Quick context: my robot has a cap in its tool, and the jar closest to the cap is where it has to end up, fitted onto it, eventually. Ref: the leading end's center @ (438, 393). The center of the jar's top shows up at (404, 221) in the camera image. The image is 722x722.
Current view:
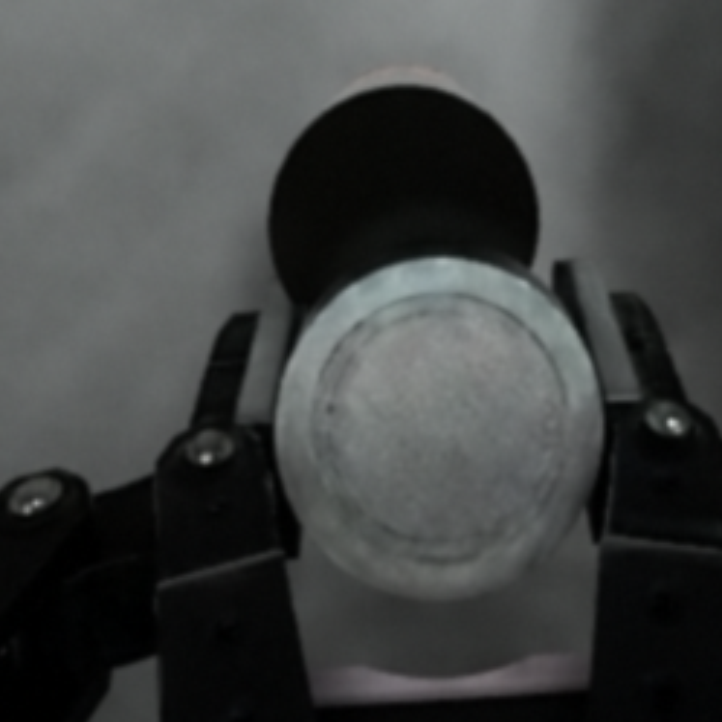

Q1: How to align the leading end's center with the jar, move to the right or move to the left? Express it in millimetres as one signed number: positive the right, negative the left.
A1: -5
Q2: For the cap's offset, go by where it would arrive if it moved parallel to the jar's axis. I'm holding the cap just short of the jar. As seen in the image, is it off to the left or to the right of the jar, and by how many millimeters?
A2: To the right, 5 mm
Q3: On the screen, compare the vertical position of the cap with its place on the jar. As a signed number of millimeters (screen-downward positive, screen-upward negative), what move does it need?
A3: -20 mm
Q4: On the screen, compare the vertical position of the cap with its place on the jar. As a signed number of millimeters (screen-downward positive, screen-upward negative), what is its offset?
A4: +20 mm
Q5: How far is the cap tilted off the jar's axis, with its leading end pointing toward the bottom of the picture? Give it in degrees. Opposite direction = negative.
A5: 0.5
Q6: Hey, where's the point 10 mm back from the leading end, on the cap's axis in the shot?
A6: (439, 419)
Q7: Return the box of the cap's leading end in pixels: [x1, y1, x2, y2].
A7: [286, 238, 588, 551]
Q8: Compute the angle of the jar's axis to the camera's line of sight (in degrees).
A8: 10.0
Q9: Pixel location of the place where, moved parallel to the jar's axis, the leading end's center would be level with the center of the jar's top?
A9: (435, 362)
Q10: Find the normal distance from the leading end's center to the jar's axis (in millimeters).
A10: 21
